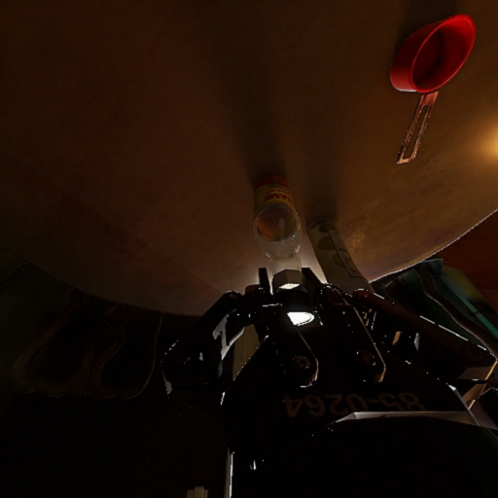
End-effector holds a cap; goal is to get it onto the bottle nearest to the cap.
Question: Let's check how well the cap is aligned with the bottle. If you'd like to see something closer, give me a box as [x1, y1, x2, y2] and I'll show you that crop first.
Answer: [250, 270, 350, 370]
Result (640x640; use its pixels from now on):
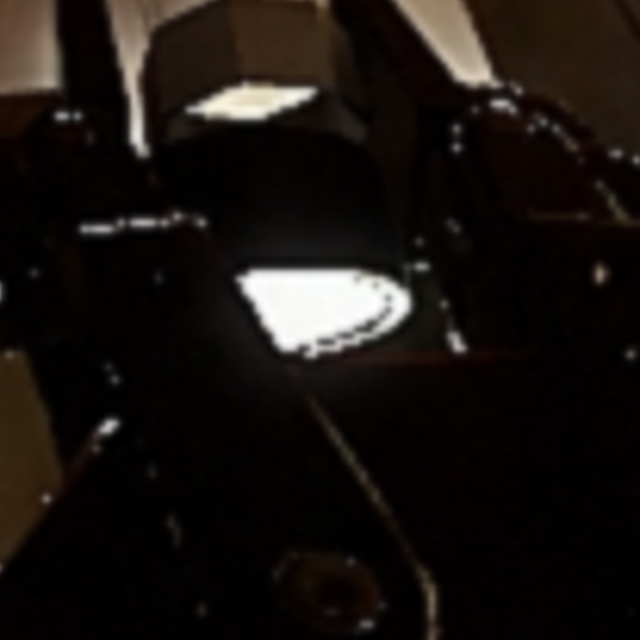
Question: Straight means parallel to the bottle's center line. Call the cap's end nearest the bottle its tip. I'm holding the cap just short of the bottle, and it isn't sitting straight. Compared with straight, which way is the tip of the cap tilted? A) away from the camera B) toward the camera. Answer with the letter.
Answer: B
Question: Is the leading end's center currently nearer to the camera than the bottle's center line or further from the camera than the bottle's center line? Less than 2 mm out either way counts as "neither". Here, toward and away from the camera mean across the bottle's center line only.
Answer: neither
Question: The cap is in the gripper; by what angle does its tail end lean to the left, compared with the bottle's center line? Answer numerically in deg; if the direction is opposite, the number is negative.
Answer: -0.4
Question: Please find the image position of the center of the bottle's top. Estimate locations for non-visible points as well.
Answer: (260, 146)
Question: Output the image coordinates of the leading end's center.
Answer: (238, 183)
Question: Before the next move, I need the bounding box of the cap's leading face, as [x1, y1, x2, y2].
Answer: [102, 121, 377, 236]
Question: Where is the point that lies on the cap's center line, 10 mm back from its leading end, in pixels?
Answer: (252, 261)
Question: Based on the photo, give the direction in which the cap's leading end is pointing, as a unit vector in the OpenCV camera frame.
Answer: [-0.03, -0.78, 0.63]
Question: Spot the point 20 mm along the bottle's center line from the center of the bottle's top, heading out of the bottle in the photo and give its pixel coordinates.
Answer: (287, 292)
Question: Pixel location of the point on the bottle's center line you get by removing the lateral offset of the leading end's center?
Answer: (266, 178)
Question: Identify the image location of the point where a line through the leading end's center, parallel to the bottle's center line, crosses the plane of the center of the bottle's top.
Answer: (233, 151)
